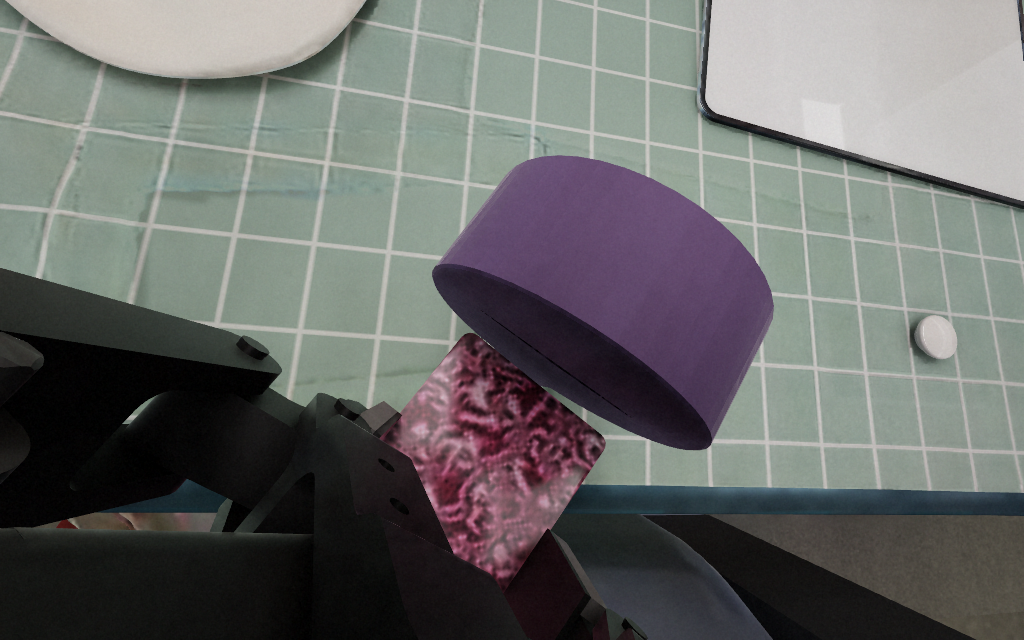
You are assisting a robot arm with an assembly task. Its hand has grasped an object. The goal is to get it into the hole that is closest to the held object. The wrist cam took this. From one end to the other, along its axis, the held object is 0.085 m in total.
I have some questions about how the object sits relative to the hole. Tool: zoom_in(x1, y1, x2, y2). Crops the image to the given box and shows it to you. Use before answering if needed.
zoom_in(380, 290, 700, 610)
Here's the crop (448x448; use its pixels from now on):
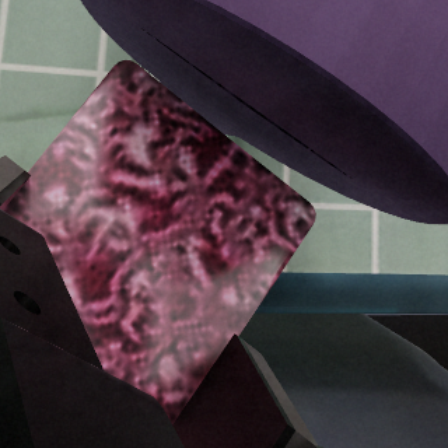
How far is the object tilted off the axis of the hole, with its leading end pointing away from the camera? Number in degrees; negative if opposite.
-3
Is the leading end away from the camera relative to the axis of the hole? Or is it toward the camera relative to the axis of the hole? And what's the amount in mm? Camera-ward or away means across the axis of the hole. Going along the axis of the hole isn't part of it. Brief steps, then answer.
Leading end at [223, 133], hole at [246, 104]
Gap along the axis ≈ 7.2 mm
Pushed straight in, it lands at [240, 106]
Its miss has a component of 4.2 px away from the camera
Scale that way ≈ 0.93 px/mm
Offset = 4.2 / 0.93 = 4.5 mm
Answer: Away, 4.5 mm
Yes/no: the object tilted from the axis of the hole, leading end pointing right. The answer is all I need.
Yes
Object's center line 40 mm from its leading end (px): [108, 288]
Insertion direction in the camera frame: [0.55, -0.80, 0.24]
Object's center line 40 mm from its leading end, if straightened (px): [117, 298]
